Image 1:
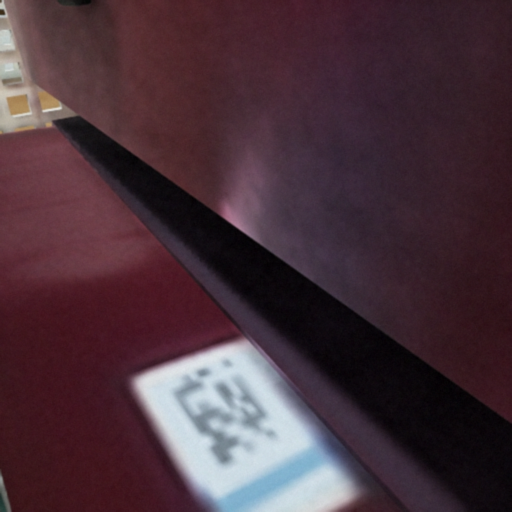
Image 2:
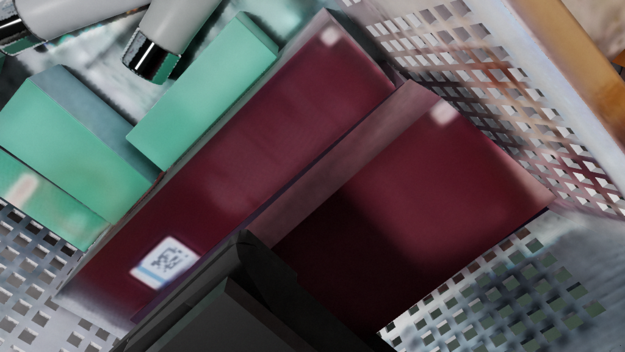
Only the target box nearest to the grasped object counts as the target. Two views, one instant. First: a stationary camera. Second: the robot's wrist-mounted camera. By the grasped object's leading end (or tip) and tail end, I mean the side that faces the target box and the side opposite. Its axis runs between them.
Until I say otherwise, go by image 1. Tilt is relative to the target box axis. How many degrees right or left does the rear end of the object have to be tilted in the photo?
7.1° right.
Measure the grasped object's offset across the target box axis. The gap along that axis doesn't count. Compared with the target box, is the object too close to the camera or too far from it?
Too far
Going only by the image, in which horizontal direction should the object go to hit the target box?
Rightward
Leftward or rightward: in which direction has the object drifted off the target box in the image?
Leftward
